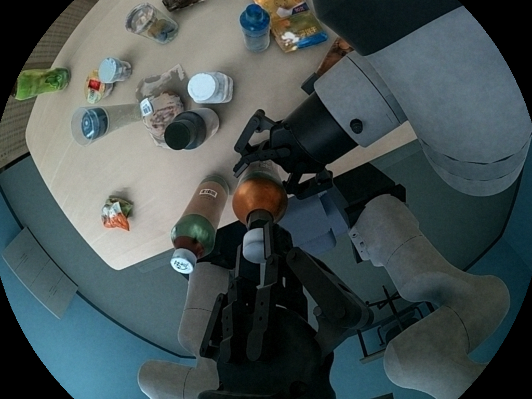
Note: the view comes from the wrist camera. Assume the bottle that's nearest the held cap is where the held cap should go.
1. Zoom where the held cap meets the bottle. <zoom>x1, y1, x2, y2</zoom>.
<zoom>210, 180, 310, 280</zoom>
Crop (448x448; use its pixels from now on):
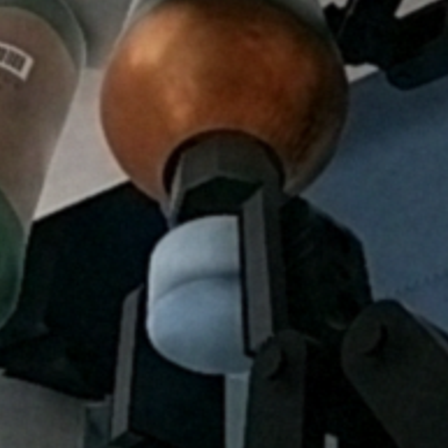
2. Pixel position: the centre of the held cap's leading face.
(224, 265)
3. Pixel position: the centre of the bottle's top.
(225, 215)
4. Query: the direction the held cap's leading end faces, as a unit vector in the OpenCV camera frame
[-0.05, -0.59, 0.81]
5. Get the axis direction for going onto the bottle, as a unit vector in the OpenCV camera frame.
[-0.02, -0.50, 0.87]
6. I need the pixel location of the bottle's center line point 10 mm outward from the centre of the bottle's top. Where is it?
(225, 246)
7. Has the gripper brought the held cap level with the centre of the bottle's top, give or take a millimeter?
no
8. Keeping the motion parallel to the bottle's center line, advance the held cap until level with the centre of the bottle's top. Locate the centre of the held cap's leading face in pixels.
(224, 215)
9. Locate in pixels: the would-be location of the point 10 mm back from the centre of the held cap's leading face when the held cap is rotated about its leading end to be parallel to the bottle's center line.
(224, 299)
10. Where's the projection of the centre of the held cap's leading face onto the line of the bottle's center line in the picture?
(224, 265)
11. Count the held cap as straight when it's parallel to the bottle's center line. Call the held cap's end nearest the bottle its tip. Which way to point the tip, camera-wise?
Away from the camera.
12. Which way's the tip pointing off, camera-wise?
Toward the camera.
